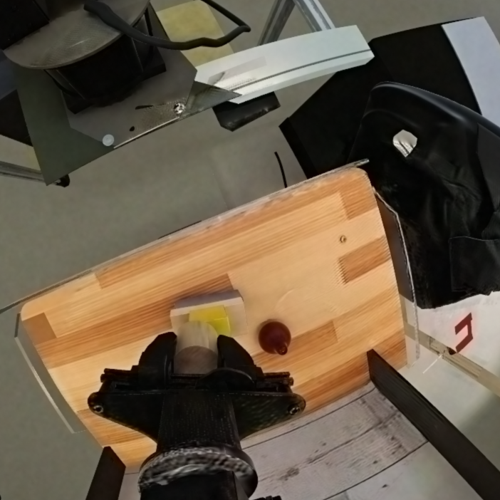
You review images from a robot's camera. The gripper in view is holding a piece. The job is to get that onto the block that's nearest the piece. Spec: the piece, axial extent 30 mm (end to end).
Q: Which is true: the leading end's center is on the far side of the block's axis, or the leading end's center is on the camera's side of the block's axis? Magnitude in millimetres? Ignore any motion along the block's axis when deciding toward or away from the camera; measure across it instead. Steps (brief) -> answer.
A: Leading end at (196, 338), block at (212, 338)
Gap along the axis ≈ 5.4 mm
Pushed straight on, it lands at (196, 335)
Its miss has a component of 5.2 px towards the camera
Scale that way ≈ 1.27 px/mm
Offset = 5.2 / 1.27 = 4.1 mm
Answer: Camera's side, 4.1 mm
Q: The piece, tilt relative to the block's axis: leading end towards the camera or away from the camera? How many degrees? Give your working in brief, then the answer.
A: If it were straight, the piece would be seen about 24° from end-on
It's seen about 34° from end-on
Its back end leans 34 - 24 = 10° away from the camera, so its leading end points towards the camera
Answer: Towards, 10°
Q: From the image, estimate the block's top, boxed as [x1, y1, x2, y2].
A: [188, 316, 234, 360]
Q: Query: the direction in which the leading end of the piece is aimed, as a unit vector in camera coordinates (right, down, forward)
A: [-0.03, -0.27, 0.96]
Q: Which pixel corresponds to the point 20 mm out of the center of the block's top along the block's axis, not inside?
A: (213, 351)
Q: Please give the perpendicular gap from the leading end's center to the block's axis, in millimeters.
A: 11.7 mm
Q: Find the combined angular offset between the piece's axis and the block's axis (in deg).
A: 10°
